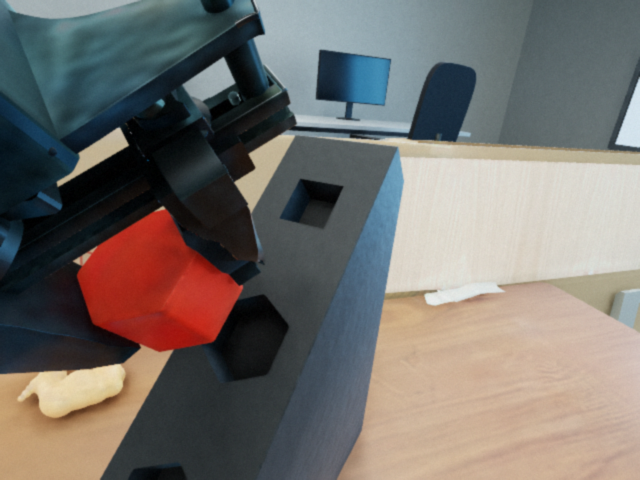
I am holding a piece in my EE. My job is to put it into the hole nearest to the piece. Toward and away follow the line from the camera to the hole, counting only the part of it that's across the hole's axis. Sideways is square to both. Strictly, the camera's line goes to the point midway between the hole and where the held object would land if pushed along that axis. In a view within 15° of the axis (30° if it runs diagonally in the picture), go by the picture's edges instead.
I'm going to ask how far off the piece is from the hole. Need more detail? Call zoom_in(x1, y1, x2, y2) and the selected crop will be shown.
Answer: zoom_in(120, 190, 360, 430)
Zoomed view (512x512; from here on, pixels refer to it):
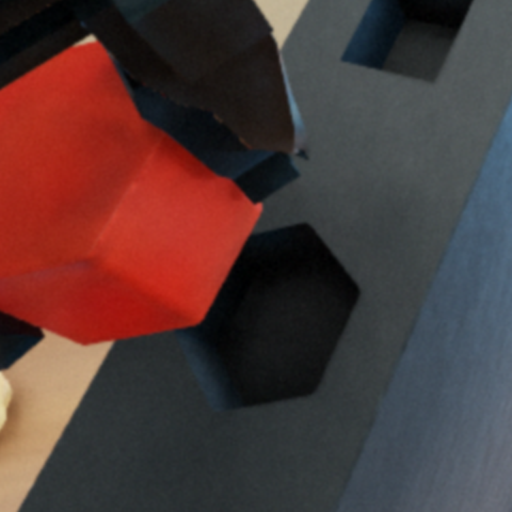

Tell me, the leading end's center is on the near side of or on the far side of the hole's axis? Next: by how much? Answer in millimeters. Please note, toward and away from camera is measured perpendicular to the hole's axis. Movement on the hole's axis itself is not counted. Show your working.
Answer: Leading end at x=150, y=232, hole at x=264, y=311
Gap along the axis ≈ 31.8 mm
Pushed straight in, it lands at x=251, y=297
Its miss has a component of 18.5 px to the far side
Scale that way ≈ 4.73 px/mm
Offset = 18.5 / 4.73 = 3.9 mm
Answer: far side, 3.9 mm

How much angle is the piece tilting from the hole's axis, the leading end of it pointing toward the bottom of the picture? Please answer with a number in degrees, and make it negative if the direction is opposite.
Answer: 2

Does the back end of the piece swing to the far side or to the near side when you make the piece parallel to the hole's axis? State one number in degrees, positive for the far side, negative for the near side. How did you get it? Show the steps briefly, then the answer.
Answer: Leading end at x=150, y=232
20 mm back along its center line: x=68, y=174
If it were straight, that would be at x=60, y=174
The difference has a component of 6.3 px to the near side
At about 5.57 px/mm, that's 6.3 / 5.57 = 1.1 mm
Its back end leans asin(1.1 / 20) = 3° that way, so its leading end points to the far side
Answer: 3
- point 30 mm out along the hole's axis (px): x=171, y=253
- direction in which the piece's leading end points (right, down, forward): [0.22, 0.50, 0.84]
